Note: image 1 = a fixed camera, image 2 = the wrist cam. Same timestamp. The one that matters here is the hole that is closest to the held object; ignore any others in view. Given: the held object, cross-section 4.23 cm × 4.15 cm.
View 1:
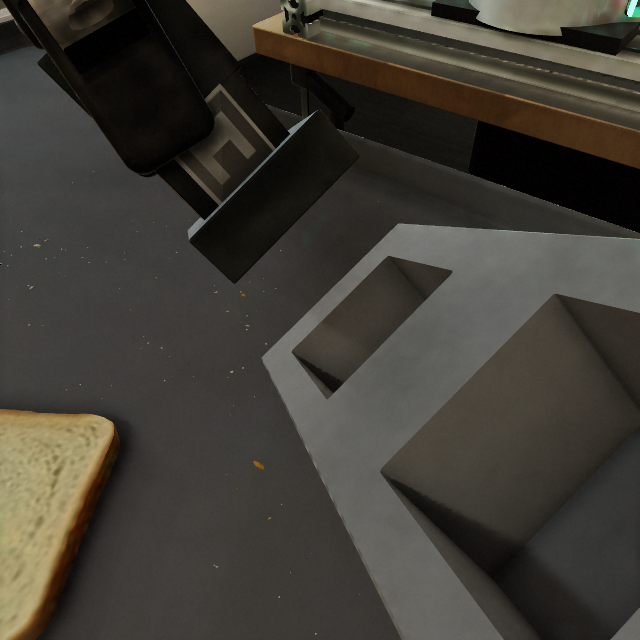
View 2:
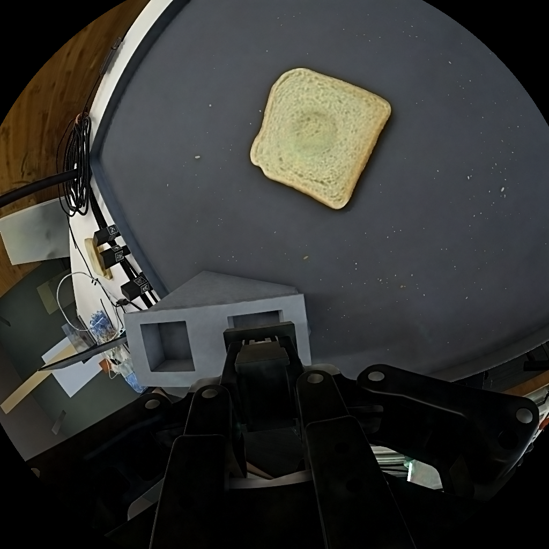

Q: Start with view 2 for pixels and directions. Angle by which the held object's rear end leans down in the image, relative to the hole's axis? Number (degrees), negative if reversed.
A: -1
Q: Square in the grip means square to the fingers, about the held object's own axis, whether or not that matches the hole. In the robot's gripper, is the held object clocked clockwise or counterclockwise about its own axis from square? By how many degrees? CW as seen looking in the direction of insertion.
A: 0°
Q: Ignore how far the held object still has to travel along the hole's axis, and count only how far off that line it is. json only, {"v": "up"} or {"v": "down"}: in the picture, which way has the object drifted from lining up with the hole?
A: {"v": "down"}
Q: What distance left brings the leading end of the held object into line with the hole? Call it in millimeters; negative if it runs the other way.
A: +2
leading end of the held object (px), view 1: [282, 217]
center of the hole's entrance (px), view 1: [362, 316]
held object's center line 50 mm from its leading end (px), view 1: [133, 60]
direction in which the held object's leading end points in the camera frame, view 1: [0.67, 0.67, 0.33]
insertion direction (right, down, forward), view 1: [0.66, 0.68, 0.32]
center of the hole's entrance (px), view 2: [258, 339]
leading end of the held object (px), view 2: [263, 355]
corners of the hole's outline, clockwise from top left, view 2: [227, 316], [283, 309], [289, 361], [235, 368]
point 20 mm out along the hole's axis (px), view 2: [259, 346]
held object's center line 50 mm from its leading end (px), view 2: [266, 387]
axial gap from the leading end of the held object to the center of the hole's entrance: 35 mm
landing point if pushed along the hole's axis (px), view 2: [261, 342]
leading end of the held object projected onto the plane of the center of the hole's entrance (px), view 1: [366, 309]
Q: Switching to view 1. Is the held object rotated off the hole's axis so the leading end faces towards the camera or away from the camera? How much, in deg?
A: away, 1°
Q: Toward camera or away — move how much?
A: 2 mm toward the camera.
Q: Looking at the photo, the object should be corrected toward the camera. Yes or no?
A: Yes
